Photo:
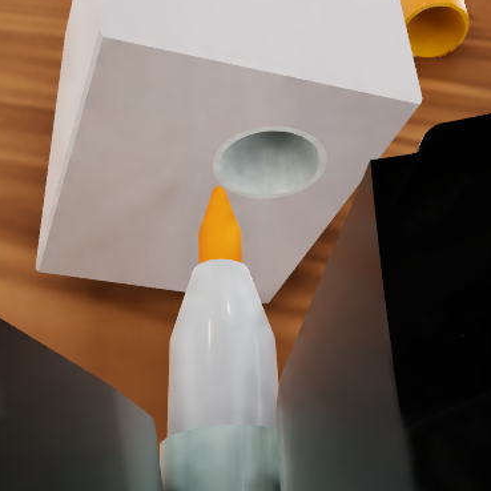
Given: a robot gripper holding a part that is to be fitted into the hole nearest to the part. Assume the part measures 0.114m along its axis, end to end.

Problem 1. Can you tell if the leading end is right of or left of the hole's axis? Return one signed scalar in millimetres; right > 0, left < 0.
-5.7
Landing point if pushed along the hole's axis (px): [217, 121]
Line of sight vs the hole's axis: 52 deg

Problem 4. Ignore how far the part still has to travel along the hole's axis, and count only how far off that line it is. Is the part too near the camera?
Yes

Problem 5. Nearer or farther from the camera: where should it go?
farther

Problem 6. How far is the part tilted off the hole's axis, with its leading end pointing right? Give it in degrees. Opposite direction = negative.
1
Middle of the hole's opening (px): [269, 164]
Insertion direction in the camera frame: [-0.02, -0.81, 0.59]
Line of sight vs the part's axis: 63 deg

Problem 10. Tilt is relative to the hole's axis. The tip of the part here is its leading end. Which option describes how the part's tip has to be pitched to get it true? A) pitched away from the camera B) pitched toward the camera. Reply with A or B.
A

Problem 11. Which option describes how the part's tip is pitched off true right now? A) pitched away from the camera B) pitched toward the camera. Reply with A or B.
B
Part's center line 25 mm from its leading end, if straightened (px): [225, 420]
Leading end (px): [218, 185]
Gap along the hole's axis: 8.8 mm
